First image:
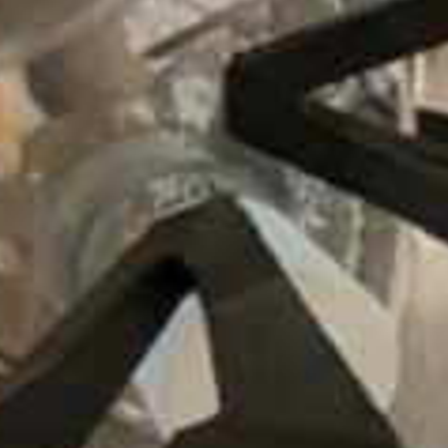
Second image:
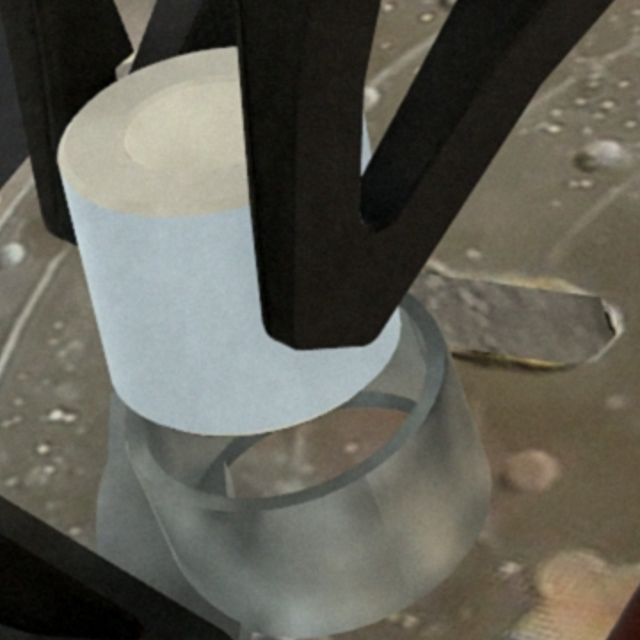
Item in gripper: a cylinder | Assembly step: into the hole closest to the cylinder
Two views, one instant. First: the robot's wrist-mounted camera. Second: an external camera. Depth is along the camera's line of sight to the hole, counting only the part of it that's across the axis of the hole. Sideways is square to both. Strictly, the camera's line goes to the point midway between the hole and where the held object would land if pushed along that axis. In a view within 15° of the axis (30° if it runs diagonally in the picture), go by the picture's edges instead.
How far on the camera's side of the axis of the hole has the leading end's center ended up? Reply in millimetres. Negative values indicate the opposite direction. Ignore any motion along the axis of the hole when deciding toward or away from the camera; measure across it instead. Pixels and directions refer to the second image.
-1.8
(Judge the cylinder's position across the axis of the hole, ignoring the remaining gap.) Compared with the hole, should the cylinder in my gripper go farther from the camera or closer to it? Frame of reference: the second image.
It should go closer to the camera.
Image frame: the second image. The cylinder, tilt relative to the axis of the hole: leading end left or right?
Left
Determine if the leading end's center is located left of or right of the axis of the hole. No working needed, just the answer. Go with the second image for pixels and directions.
Left
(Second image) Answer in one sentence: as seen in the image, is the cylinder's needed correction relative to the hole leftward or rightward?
Its needed correction is rightward.
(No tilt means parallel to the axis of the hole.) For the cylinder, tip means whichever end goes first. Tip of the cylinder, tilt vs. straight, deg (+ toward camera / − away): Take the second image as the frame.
6°
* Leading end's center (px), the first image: (211, 293)
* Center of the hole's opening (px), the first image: (190, 276)
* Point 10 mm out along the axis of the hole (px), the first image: (216, 294)
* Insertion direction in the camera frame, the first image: [-0.53, -0.10, 0.85]
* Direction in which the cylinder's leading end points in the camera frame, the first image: [-0.40, -0.22, 0.89]
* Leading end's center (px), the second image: (256, 354)
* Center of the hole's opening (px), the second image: (283, 387)
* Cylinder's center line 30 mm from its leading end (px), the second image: (211, 138)
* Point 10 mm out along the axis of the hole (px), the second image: (259, 327)
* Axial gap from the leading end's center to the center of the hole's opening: 4.8 mm
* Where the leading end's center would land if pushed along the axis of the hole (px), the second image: (268, 382)
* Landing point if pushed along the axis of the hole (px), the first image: (198, 284)
